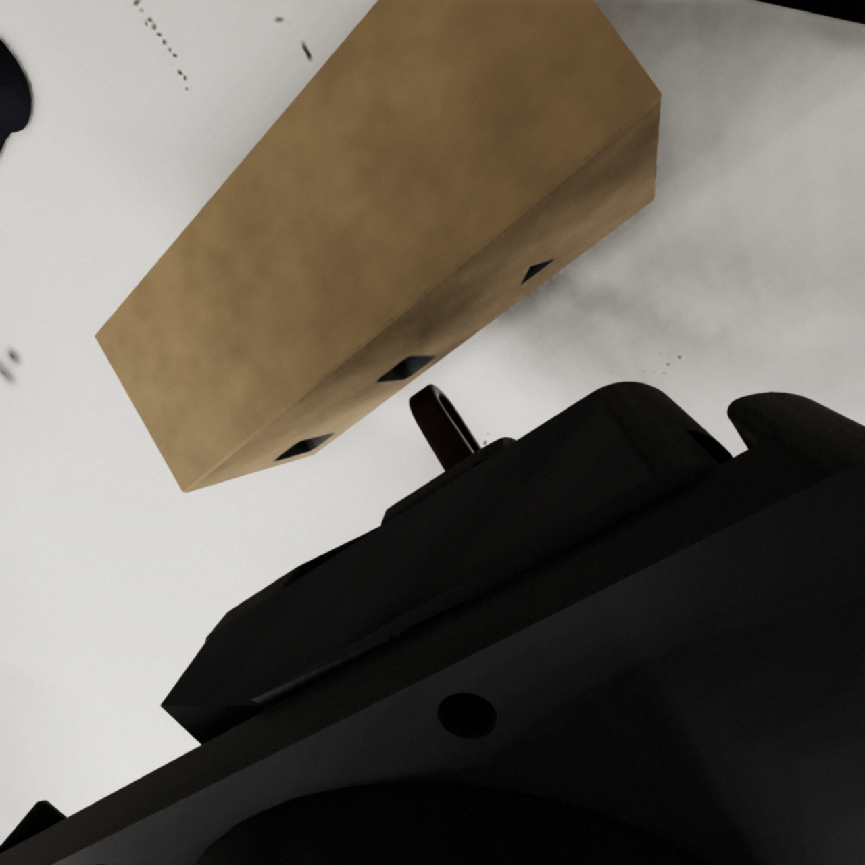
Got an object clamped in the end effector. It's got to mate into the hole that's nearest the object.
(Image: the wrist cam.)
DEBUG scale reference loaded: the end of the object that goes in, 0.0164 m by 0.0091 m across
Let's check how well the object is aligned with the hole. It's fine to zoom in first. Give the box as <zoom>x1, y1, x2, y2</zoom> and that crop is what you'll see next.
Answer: <zoom>350, 340, 490, 480</zoom>
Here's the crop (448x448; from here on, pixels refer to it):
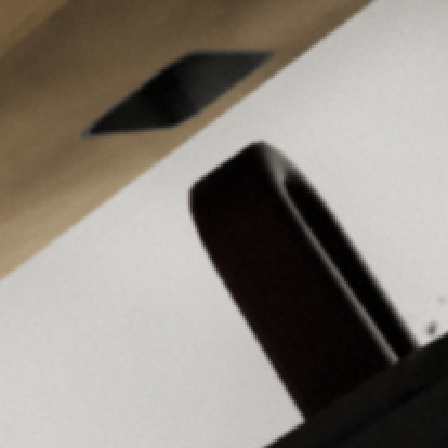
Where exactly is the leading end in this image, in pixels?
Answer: (227, 160)
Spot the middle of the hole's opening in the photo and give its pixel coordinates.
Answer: (182, 92)
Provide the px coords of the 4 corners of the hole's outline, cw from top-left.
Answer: (80, 135), (185, 53), (275, 53), (179, 125)
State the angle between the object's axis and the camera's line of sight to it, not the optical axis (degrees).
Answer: 79 deg
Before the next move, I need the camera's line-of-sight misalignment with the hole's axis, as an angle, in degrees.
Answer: 77 deg
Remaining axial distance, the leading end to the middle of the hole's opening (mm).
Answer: 6.5 mm
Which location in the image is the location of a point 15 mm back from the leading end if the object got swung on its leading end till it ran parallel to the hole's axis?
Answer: (321, 309)
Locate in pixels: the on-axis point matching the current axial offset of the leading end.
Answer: (223, 157)
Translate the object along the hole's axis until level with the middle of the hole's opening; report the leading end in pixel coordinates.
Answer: (186, 95)
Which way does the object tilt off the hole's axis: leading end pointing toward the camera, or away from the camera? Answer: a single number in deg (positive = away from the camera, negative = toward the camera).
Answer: 1
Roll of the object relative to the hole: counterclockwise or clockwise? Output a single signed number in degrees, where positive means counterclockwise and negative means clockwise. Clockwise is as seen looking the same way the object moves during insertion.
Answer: -8
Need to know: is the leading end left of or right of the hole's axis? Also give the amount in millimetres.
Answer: Right, 0.2 mm
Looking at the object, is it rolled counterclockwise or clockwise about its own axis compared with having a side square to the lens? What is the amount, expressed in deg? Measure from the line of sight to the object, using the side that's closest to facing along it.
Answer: Counterclockwise, 14 deg
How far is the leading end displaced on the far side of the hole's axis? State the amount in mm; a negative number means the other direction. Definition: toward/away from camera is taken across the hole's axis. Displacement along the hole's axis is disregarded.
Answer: 2.0
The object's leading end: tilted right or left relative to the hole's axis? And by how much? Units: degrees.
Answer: 0 deg
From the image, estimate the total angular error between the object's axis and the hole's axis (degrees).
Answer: 1 deg
